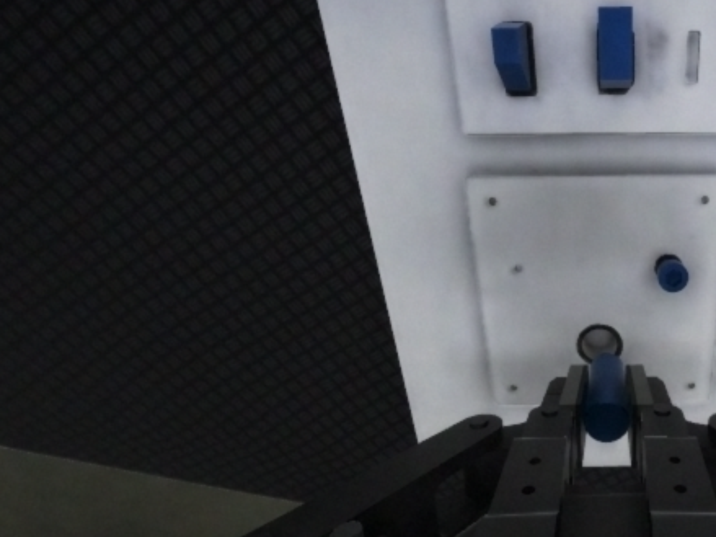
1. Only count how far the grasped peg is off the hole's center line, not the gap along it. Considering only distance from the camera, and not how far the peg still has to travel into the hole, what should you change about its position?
Move it closer to the camera
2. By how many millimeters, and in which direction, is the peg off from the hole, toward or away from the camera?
5.3 mm away from the camera
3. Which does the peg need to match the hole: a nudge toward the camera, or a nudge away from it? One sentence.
It needs a nudge toward the camera.
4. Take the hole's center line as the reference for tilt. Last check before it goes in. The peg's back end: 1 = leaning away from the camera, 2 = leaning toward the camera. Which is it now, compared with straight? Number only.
2
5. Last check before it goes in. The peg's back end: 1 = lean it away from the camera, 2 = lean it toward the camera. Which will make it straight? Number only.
1
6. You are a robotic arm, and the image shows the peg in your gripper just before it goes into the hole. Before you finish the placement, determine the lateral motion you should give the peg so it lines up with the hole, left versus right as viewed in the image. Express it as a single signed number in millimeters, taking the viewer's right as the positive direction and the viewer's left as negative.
-4.1 mm
